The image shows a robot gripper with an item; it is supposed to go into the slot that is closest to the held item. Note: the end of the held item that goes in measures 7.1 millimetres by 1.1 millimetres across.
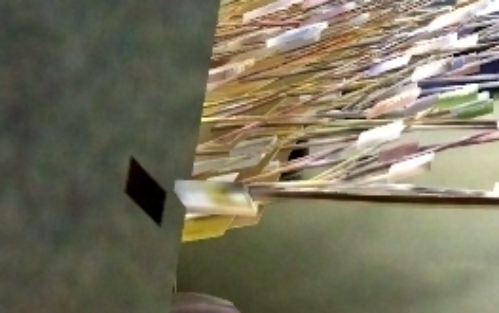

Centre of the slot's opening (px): [146, 192]
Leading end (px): [182, 196]
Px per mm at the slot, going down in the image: 11.3
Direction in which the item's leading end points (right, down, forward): [-1.00, -0.03, 0.05]
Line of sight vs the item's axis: 75°
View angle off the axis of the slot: 69°
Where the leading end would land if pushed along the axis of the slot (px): [153, 196]
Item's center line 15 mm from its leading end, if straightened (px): [343, 199]
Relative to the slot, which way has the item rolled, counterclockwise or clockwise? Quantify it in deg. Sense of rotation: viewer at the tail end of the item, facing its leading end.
2° counterclockwise
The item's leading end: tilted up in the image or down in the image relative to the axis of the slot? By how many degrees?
1° up
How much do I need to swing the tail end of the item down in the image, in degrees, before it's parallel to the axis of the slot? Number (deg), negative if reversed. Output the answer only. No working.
-1
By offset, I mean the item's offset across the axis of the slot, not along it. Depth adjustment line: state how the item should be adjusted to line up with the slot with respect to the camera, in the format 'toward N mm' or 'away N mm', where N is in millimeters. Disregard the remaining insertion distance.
toward 2 mm
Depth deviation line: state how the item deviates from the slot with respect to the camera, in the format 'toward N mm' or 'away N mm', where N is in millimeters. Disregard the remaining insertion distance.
away 2 mm
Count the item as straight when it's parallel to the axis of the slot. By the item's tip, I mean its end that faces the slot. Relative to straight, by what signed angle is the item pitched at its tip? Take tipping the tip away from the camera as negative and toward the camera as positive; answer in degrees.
+5°
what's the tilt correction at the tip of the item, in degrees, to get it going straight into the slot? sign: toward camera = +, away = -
-5°
